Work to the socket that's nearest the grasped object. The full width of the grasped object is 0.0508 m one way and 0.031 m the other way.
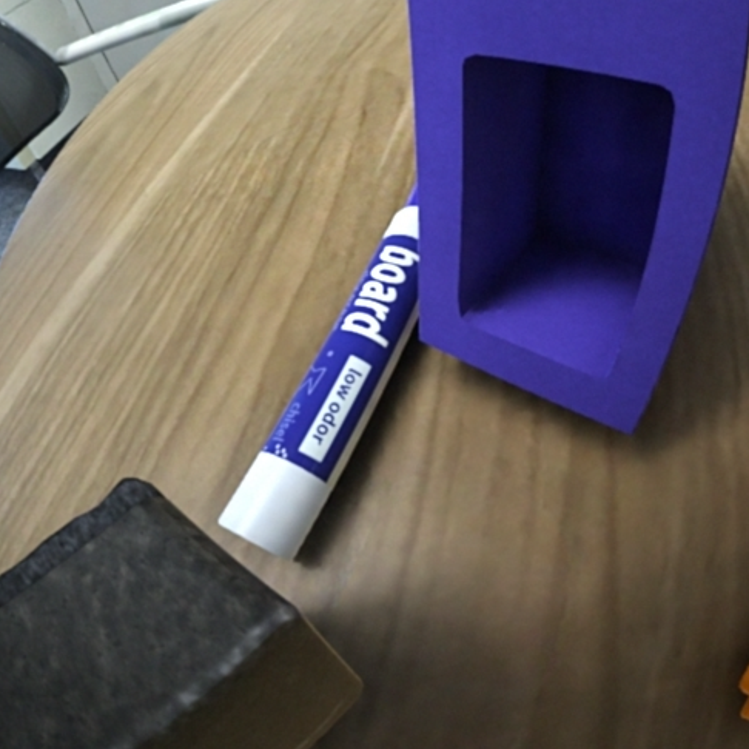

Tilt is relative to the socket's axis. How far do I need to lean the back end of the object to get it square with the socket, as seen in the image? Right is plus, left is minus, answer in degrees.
-4°
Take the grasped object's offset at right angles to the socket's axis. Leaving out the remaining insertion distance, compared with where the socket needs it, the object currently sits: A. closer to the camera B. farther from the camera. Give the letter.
B
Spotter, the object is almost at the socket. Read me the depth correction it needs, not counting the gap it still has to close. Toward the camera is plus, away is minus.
+34 mm
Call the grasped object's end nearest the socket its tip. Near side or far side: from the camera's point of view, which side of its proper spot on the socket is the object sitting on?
Far side
